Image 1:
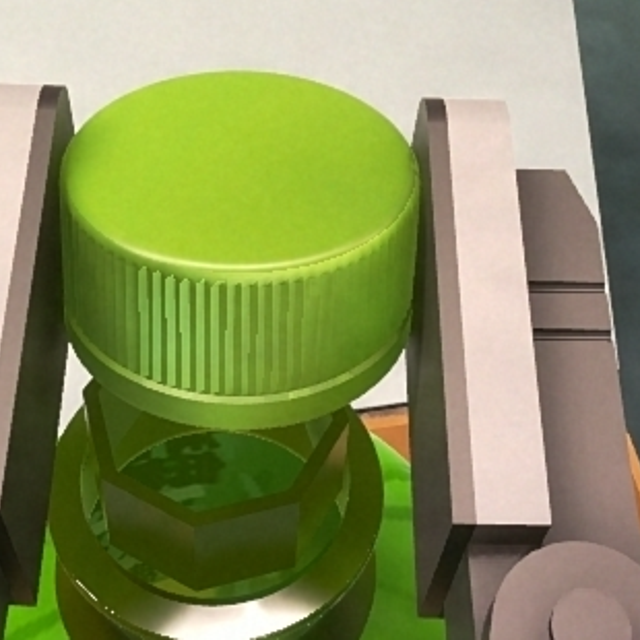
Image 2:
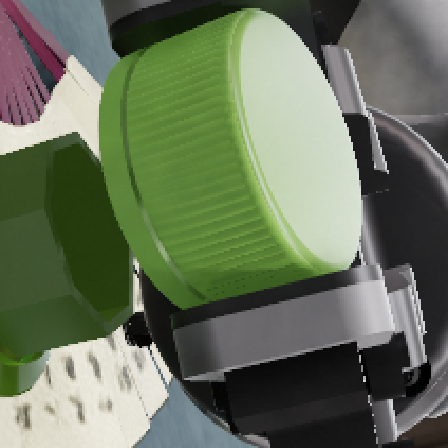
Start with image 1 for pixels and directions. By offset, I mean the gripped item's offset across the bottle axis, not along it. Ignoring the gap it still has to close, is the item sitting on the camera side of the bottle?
No

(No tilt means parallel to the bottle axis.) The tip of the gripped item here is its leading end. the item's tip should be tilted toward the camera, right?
no

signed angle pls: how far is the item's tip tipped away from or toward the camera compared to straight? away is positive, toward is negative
-12.3°

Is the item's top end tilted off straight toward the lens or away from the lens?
Away from the lens, 12.3 degrees.

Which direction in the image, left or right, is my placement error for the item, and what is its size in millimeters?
Right, 2.1 mm

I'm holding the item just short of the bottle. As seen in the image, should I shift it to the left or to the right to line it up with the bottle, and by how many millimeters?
To the left, 2.1 mm

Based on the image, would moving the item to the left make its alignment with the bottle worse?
No
